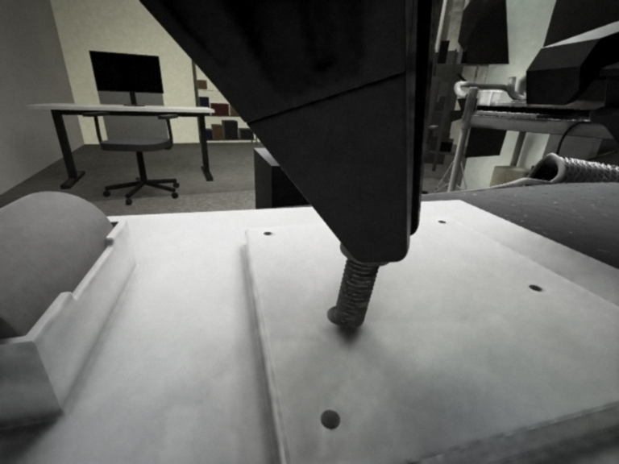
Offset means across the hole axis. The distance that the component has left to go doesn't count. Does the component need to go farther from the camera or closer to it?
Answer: Farther from the camera, by 3.5 mm.
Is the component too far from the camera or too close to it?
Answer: Too close to the camera, by 3.5 mm.
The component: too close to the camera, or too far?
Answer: Too close
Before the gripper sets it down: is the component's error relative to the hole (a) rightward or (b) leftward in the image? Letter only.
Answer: a
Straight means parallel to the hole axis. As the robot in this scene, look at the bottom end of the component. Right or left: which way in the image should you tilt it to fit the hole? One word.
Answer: right
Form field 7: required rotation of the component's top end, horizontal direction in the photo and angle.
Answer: Left, 7°
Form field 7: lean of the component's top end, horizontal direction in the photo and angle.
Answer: Right, 7°
